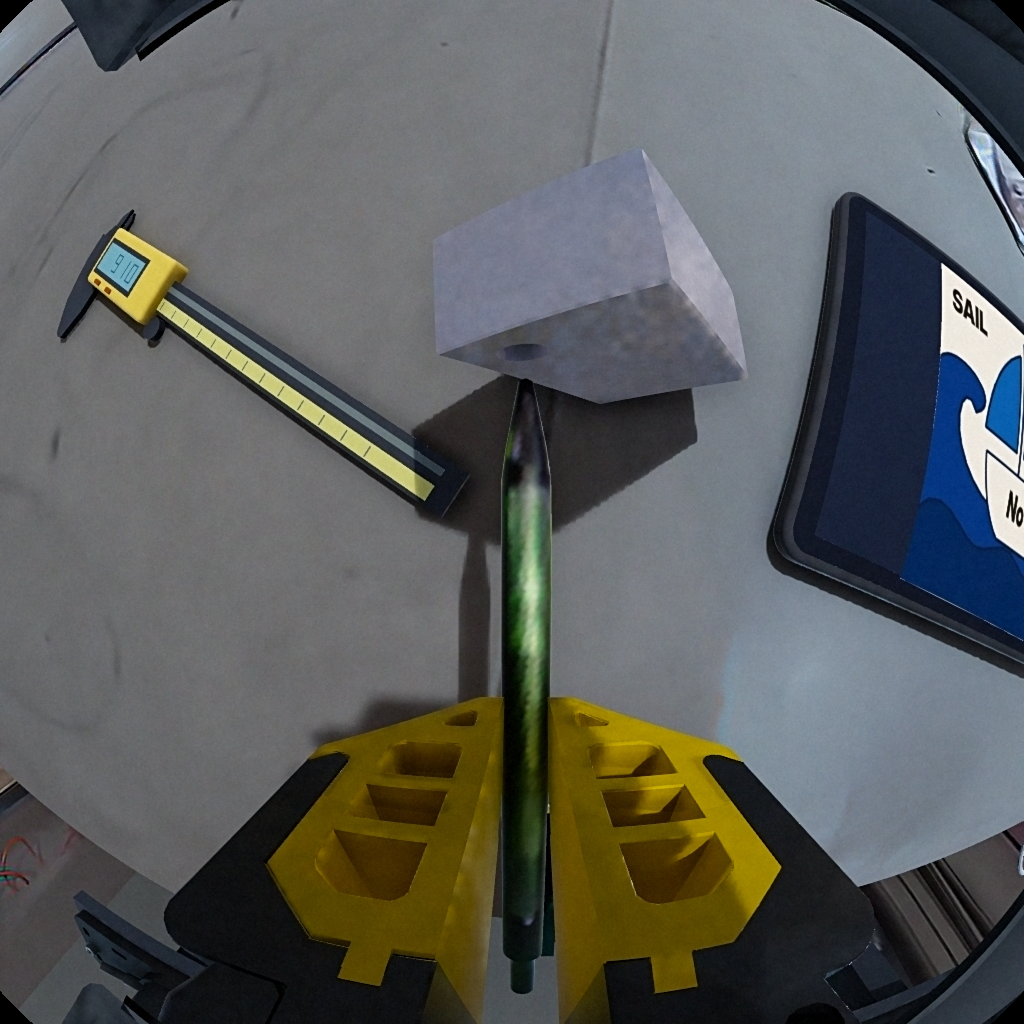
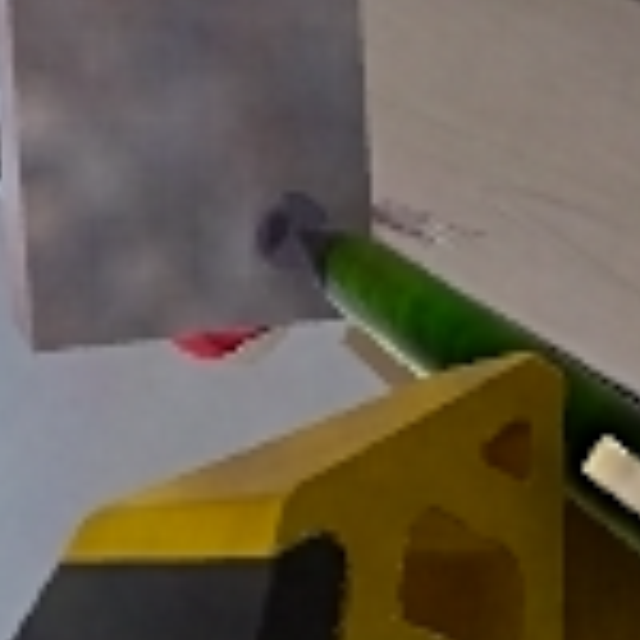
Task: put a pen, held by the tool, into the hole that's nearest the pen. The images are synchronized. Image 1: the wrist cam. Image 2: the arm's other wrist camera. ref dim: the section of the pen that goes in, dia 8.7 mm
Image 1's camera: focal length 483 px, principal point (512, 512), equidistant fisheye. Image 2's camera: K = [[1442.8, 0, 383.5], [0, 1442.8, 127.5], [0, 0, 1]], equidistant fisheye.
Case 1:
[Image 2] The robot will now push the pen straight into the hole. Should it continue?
Not yet. Swing the pen's tail end 7 degrees toward the top of the picture and 3 degrees to the near side, pivoting on its leading end. Then push it straight in.
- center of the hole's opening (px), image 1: (522, 352)
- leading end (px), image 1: (525, 377)
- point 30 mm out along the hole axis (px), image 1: (534, 498)
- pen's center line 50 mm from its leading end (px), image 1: (526, 630)
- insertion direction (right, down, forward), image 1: [-0.08, -1.00, 0.00]
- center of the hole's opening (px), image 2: (292, 232)
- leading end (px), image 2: (304, 233)
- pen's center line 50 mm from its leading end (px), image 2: (457, 344)
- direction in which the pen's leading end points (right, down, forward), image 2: [-0.36, -0.16, 0.92]
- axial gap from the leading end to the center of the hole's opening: 5.3 mm
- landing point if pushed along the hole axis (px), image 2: (292, 229)
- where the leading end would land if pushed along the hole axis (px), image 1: (523, 353)
